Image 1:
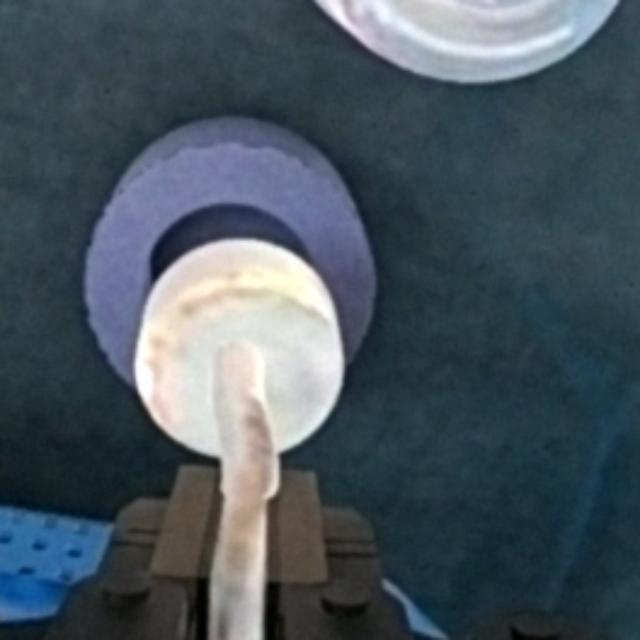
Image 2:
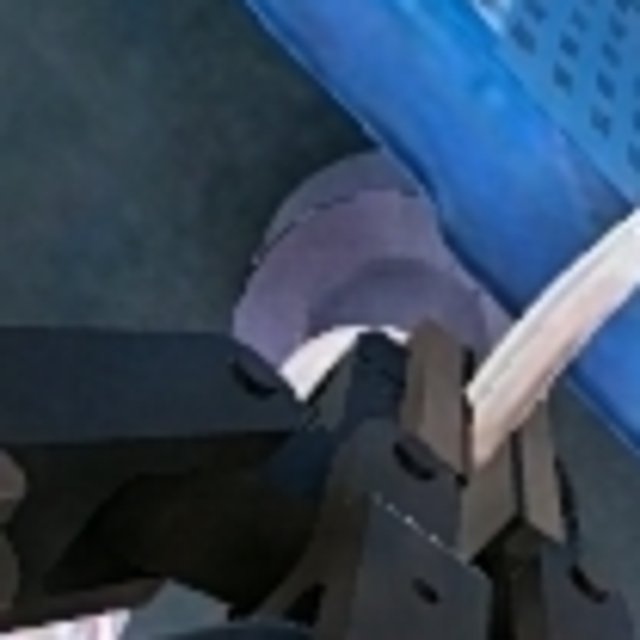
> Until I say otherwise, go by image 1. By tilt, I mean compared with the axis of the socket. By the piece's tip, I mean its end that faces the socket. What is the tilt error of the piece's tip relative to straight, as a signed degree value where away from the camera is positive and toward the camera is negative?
-7°
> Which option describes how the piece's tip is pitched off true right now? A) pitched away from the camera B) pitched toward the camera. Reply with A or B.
B
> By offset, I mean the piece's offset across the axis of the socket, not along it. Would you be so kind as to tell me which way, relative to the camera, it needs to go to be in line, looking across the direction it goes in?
Away from the camera
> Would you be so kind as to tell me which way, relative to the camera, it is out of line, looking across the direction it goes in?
Toward the camera
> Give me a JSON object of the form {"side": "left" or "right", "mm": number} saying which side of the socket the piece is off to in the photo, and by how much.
{"side": "right", "mm": 2.1}
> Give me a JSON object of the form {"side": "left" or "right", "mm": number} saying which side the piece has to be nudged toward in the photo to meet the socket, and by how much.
{"side": "left", "mm": 2.1}
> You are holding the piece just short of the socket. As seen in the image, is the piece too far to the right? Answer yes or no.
Yes
